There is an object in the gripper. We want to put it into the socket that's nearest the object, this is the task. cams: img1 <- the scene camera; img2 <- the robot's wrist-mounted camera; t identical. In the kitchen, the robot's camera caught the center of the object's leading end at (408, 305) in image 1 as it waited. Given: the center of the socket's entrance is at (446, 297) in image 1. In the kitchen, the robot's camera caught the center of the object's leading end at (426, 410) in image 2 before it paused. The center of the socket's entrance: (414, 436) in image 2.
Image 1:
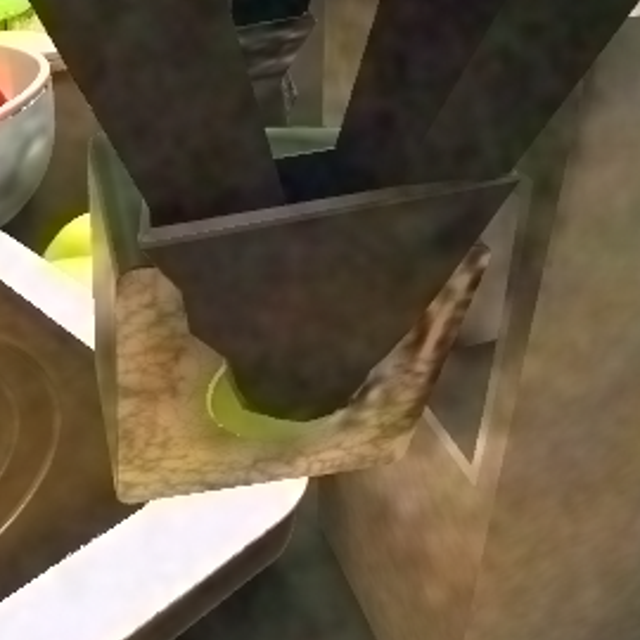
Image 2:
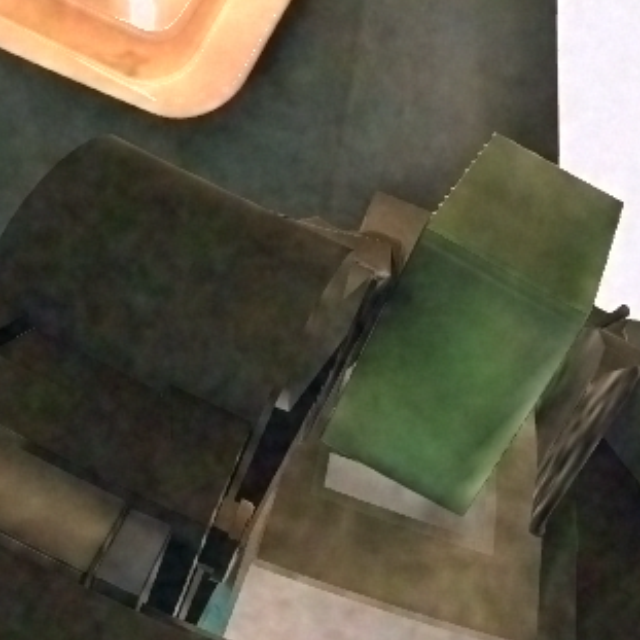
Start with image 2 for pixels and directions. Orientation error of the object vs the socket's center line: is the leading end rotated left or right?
left

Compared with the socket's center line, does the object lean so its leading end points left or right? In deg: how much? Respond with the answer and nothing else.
left, 3°

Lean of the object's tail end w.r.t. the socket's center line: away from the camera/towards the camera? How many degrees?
towards, 6°

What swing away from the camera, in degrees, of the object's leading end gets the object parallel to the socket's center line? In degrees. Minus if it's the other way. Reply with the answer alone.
-6

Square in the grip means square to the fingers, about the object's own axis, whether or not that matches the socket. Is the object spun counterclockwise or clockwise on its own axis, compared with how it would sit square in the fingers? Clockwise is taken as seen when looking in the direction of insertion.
clockwise

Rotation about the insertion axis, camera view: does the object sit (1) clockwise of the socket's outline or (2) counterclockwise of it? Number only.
1
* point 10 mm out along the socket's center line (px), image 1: (373, 313)
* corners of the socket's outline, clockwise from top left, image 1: (417, 115), (522, 199), (473, 468), (395, 362)
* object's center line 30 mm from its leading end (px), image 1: (168, 326)
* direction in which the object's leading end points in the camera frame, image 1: [0.95, -0.10, 0.29]
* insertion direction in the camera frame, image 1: [0.94, -0.22, 0.25]
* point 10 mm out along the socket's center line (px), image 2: (438, 384)
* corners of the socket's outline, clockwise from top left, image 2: (357, 347), (488, 395), (485, 541), (321, 485)
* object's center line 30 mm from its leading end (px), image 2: (514, 254)
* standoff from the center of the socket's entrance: 5.2 mm
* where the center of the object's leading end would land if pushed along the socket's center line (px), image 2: (414, 436)
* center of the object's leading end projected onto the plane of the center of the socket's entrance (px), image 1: (446, 296)
